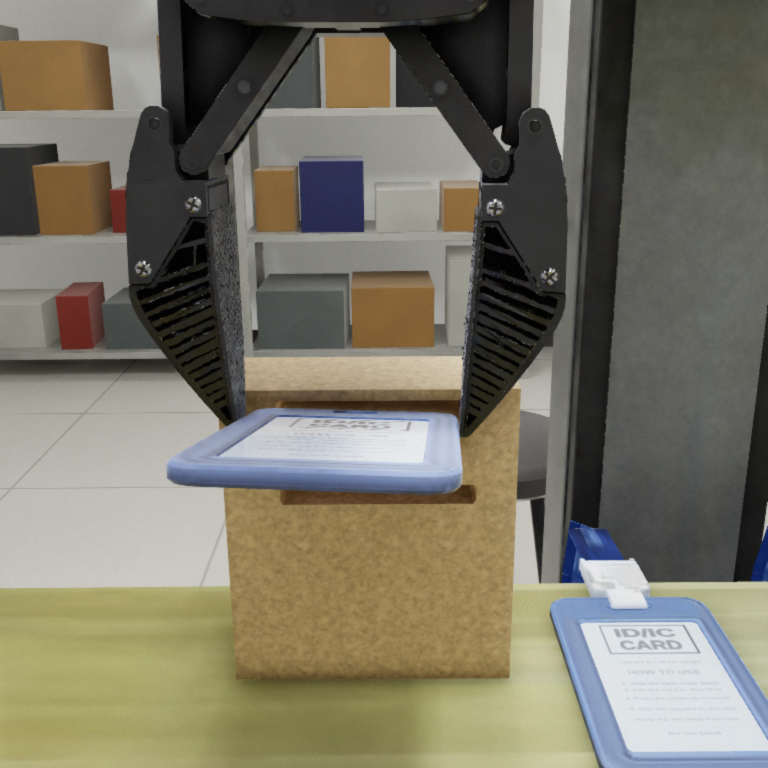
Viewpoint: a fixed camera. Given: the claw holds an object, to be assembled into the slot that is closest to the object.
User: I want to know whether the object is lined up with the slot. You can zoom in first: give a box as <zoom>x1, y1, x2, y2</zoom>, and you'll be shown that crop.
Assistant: <zoom>170, 328, 610, 768</zoom>
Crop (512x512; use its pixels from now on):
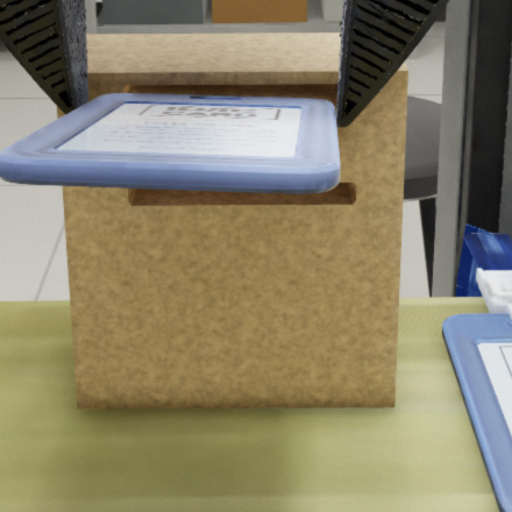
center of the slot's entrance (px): [241, 96]
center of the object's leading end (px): [218, 103]
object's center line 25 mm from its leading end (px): [208, 115]
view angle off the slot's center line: 19°
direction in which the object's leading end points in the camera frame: [0.07, -0.09, 0.99]
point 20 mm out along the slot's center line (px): [240, 119]
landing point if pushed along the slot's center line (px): [218, 97]
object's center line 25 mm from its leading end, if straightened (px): [215, 134]
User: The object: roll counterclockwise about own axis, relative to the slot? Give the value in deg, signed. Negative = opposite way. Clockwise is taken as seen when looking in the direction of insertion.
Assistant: -1
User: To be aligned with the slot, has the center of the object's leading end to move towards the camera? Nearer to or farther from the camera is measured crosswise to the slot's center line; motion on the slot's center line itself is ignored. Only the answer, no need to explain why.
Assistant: yes
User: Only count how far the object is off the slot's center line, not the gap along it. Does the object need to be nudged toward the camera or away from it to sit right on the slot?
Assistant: Toward it
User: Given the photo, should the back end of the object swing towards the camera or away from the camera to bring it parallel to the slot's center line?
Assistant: away
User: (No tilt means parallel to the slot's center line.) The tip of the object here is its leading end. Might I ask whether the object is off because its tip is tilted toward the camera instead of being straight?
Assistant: No
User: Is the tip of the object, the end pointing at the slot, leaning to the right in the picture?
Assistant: Yes
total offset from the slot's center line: 7 mm
